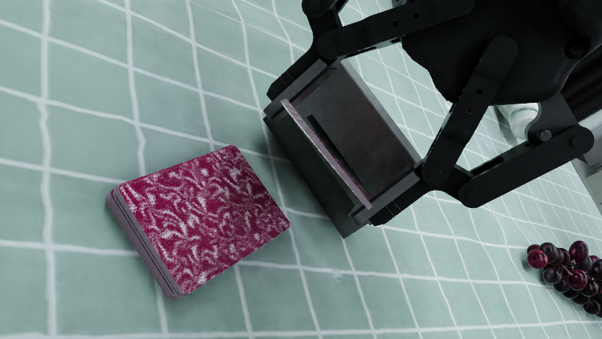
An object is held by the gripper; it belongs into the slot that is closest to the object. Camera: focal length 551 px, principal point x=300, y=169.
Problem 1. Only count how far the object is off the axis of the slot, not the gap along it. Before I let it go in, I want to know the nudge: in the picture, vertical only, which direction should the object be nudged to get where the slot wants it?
Down
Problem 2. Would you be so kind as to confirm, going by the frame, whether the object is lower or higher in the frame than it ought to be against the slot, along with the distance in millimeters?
Higher, 2 mm
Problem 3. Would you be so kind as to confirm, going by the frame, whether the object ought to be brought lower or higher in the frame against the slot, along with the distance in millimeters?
Lower, 2 mm
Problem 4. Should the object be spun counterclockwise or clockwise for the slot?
Clockwise
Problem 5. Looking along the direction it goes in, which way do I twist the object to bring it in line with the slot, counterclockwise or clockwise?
Twist it 4.5° clockwise.
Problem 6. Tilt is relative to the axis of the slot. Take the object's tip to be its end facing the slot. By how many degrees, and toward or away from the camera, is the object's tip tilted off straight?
15.7 degrees, away from the camera.
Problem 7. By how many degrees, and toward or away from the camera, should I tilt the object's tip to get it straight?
15.7 degrees, toward the camera.
